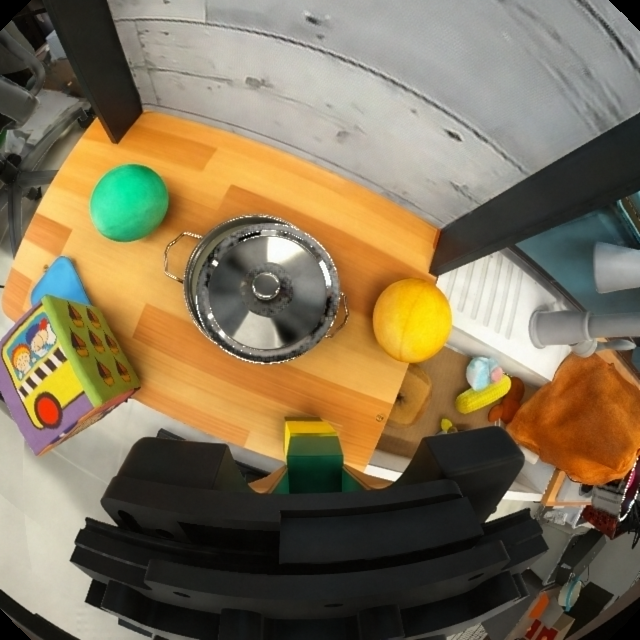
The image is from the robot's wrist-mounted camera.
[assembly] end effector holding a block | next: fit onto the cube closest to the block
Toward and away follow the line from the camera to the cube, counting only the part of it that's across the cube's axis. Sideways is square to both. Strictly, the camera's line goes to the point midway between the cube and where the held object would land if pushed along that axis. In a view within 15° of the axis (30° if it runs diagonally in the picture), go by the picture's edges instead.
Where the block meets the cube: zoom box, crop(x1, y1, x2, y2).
crop(270, 420, 370, 520)
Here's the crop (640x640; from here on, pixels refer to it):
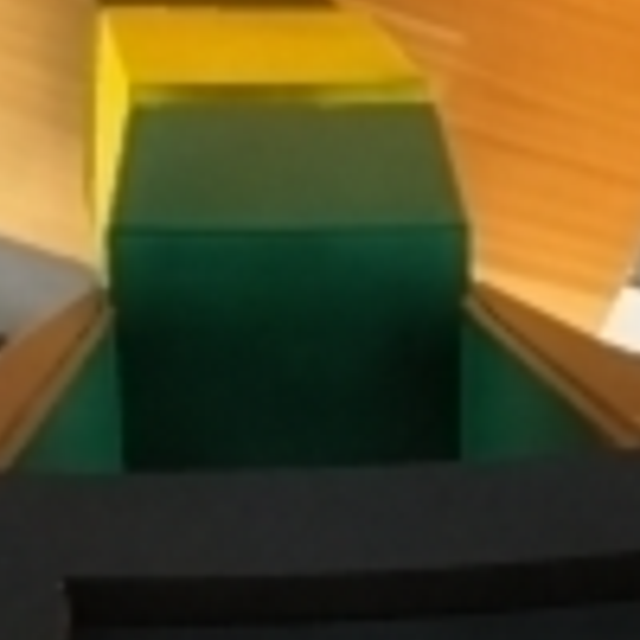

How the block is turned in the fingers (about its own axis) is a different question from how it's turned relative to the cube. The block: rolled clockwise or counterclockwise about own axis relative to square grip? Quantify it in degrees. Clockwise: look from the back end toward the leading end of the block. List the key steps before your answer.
Across its leading end, its midline runs from (129, 238) to (436, 236)
Square in the fingers, that would run from (129, 241) to (436, 234)
So it's rolled about 1° clockwise
Answer: Clockwise, 1°

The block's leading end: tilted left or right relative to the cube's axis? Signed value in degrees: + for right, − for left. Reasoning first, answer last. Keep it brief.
Leading end at (282, 239)
20 mm back along its center line: (287, 335)
If it were straight, that would be at (324, 325)
The difference has a component of 38.5 px left
At about 11.74 px/mm, that's 38.5 / 11.74 = 3.3 mm
Its back end leans asin(3.3 / 20) = 9° that way, so its leading end points right
Answer: 9

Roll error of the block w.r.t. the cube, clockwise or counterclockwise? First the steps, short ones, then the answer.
Across its leading end, its midline runs from (129, 238) to (436, 236)
Matched to the cube, that would run from (129, 231) to (435, 244)
So it's rolled about 3° counterclockwise
Answer: Counterclockwise

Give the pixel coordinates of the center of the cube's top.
(274, 224)

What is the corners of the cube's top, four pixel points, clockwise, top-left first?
(126, 81), (434, 80), (414, 353), (116, 361)

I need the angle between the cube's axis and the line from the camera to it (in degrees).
24°

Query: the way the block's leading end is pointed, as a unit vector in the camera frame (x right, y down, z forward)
[-0.04, 0.02, 1.00]

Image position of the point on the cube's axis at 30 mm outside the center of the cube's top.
(338, 354)

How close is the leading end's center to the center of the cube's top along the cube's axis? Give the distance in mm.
4.3 mm

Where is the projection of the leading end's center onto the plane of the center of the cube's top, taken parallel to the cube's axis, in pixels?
(275, 223)
